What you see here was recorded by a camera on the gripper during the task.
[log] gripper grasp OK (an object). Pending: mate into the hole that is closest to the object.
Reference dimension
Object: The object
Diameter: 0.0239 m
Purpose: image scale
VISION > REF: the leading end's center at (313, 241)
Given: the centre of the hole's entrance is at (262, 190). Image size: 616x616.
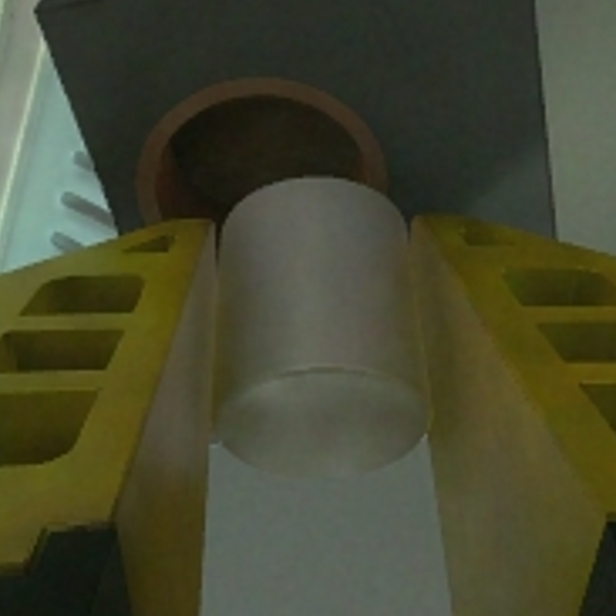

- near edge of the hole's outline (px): (259, 94)
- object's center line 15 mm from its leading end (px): (318, 341)
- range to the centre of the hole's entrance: 11.5 cm
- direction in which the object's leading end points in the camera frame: [-0.01, -0.66, 0.75]
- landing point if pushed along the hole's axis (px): (312, 225)

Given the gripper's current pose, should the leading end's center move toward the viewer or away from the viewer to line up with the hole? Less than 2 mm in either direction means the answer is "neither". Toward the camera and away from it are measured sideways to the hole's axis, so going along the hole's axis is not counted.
toward

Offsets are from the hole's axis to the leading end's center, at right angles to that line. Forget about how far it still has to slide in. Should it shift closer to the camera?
Yes

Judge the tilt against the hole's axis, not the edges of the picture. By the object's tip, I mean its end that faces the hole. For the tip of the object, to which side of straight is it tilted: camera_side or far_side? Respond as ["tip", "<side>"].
["tip", "camera_side"]

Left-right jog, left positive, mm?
6.6 mm

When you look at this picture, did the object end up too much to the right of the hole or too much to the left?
right
